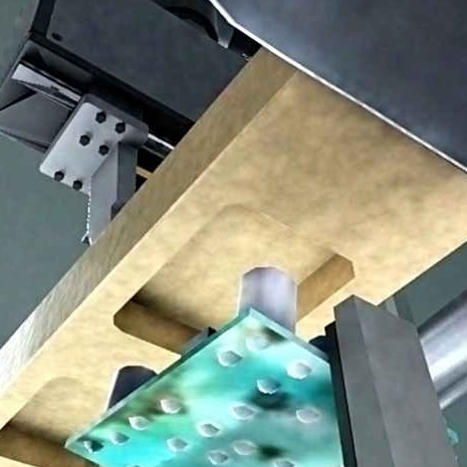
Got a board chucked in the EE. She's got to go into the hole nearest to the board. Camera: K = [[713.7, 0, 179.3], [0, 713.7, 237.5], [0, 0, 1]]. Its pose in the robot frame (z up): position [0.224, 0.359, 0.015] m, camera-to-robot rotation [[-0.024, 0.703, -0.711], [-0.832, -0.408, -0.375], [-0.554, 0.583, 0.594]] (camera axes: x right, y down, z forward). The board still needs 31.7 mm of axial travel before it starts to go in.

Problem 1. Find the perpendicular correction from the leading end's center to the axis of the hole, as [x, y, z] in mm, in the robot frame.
[-0.1, -8.9, 16.1]

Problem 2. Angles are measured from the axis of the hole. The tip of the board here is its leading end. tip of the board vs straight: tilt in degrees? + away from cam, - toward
+2°

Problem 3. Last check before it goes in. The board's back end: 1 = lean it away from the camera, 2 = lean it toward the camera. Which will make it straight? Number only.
1

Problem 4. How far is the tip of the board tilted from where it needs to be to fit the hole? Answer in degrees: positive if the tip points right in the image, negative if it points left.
+7°

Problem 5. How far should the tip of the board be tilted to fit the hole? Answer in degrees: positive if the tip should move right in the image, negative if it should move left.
-7°

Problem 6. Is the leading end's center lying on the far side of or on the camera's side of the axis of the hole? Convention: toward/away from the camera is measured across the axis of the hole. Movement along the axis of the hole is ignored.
camera's side

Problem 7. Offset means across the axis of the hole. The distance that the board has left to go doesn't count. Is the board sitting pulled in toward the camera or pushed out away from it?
Pulled in toward the camera, 18 mm.

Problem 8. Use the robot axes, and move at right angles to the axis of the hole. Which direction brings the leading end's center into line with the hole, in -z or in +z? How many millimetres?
+z, 16 mm

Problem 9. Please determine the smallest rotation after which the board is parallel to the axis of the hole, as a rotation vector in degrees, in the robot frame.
[0, 3, -7]

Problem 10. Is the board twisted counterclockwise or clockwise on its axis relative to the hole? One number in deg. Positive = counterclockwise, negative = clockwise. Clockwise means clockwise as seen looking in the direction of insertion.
-2
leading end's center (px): (249, 365)
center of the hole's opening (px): (230, 298)
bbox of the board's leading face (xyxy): [104, 254, 415, 447]
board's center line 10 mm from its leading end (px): (246, 412)
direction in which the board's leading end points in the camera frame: [0.14, -0.69, 0.71]
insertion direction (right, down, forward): [0.01, -0.71, 0.71]
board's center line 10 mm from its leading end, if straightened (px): (253, 413)
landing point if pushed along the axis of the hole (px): (241, 243)
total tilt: 7°
